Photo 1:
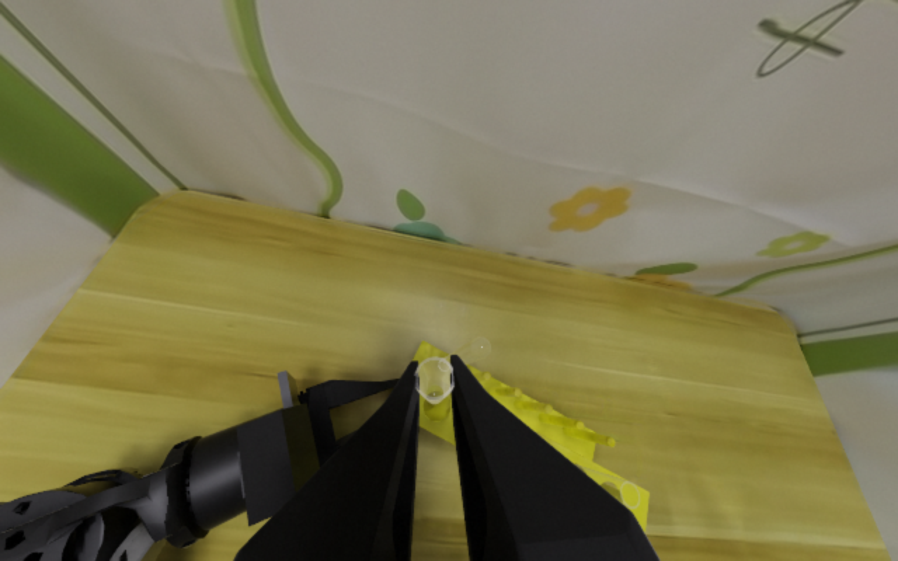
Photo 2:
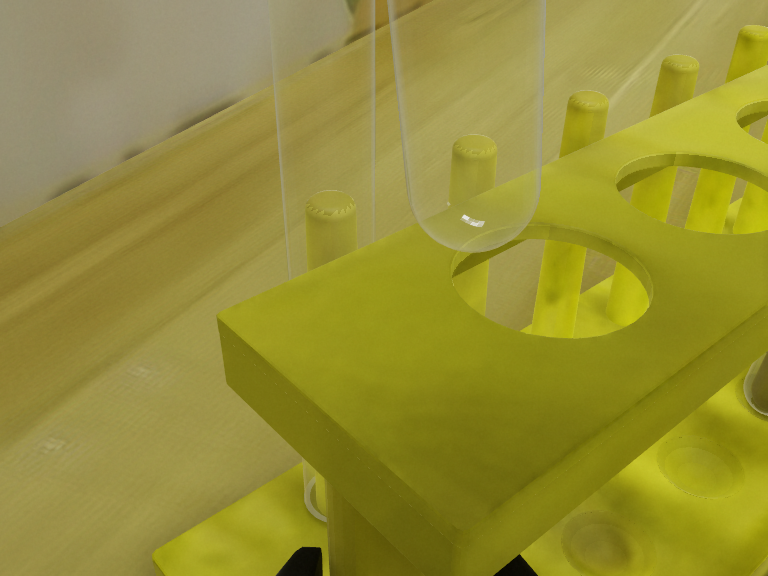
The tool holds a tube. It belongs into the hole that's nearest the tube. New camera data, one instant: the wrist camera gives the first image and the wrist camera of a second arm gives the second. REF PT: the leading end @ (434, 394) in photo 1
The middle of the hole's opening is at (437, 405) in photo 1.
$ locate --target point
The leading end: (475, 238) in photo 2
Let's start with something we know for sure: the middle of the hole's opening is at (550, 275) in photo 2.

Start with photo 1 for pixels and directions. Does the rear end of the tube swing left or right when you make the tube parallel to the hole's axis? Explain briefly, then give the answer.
Leading end at (434, 394)
50 mm back along its center line: (434, 391)
If it were straight, that would be at (445, 395)
The difference has a component of 10.3 px left
At about 1.52 px/mm, that's 10.3 / 1.52 = 6.8 mm
Its rear end leans asin(6.8 / 50) = 8° that way, so its leading end points right
So: Right
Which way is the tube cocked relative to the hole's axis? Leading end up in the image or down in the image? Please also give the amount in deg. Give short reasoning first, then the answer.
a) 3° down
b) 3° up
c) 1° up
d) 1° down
Leading end at (434, 394)
50 mm back along its center line: (434, 391)
If it were straight, that would be at (445, 395)
The difference has a component of 4.2 px up in the image
At about 1.67 px/mm, that's 4.2 / 1.67 = 2.5 mm
Its rear end leans asin(2.5 / 50) = 3° that way, so its leading end points down in the image
So: a
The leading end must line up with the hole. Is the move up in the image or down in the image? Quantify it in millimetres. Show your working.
Leading end at (434, 394), hole at (437, 405)
Gap along the axis ≈ 4.6 mm
Pushed straight in, it lands at (434, 394)
Its miss has a component of 11.2 px up in the image
Scale that way ≈ 1.32 px/mm
Offset = 11.2 / 1.32 = 8.5 mm
So: 8.5 mm down
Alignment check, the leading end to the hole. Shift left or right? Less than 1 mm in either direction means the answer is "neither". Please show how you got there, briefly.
Leading end at (434, 394), hole at (437, 405)
Gap along the axis ≈ 4.6 mm
Pushed straight in, it lands at (434, 394)
Its miss has a component of 3.4 px left
Scale that way ≈ 1.19 px/mm
Offset = 3.4 / 1.19 = 2.9 mm
So: Right
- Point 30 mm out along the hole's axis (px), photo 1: (443, 407)
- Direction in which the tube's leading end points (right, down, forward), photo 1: [-0.05, 0.44, 0.90]
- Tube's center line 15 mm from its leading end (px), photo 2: (470, 122)
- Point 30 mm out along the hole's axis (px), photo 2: (586, 14)
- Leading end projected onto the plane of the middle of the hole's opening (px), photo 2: (472, 272)
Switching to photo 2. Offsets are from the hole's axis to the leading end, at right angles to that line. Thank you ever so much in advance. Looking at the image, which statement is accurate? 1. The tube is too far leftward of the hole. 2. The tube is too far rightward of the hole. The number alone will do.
1
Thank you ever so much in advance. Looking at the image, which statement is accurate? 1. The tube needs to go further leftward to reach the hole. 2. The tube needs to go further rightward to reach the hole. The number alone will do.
2
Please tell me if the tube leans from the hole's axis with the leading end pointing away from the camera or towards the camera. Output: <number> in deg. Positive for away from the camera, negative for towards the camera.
7
